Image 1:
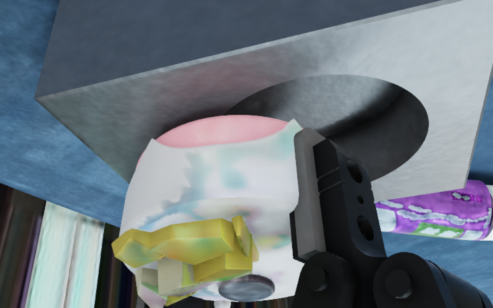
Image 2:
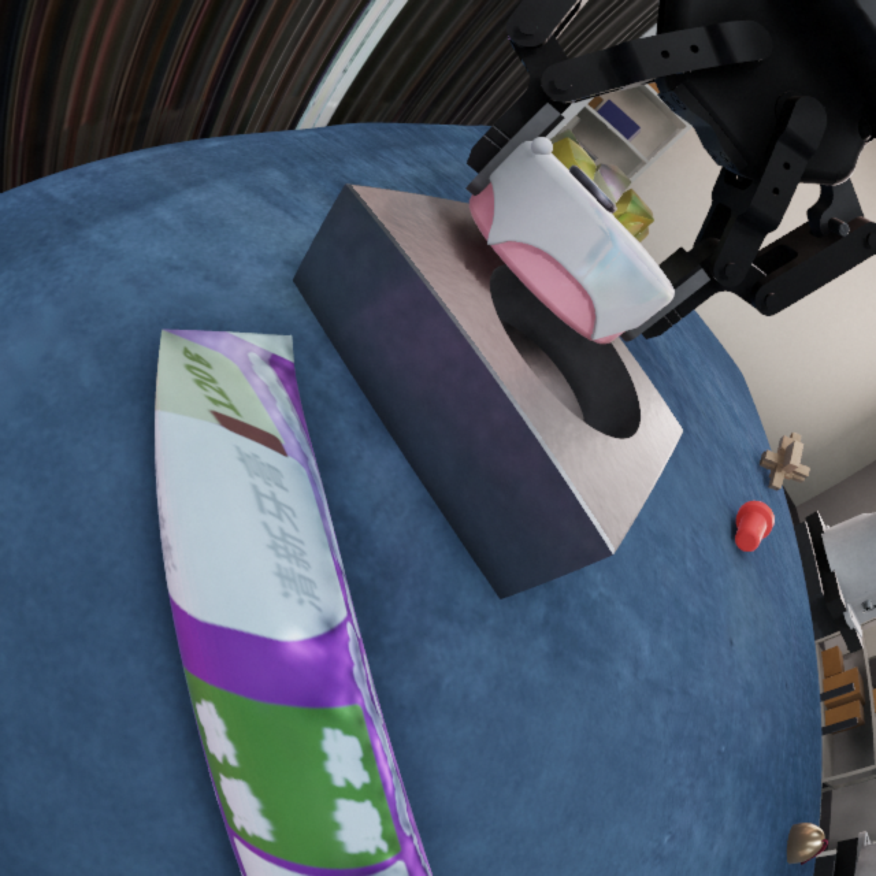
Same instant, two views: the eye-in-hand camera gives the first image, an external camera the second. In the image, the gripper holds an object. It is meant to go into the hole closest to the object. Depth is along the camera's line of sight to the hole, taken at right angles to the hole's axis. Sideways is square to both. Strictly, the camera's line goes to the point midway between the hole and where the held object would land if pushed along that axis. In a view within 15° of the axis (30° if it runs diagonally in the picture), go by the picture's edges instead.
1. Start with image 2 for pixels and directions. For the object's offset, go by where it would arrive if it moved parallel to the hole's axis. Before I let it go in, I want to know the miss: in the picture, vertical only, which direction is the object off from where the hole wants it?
Up

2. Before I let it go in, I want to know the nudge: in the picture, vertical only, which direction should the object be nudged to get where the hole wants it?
Down

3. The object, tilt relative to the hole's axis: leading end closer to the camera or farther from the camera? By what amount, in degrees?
closer, 5°
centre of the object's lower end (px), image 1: (238, 179)
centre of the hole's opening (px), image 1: (316, 146)
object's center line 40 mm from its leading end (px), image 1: (239, 296)
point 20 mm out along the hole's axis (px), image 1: (324, 200)
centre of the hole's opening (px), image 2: (573, 344)
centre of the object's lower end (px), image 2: (542, 267)
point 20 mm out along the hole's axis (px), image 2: (617, 307)
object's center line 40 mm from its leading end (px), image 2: (628, 190)
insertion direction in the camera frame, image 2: [-0.56, 0.49, 0.67]
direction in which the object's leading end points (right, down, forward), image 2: [-0.62, 0.51, 0.60]
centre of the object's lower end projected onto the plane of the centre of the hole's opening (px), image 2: (527, 282)
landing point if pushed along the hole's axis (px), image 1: (238, 159)

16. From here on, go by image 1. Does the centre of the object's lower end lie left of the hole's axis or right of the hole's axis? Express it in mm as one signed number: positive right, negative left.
-26.8
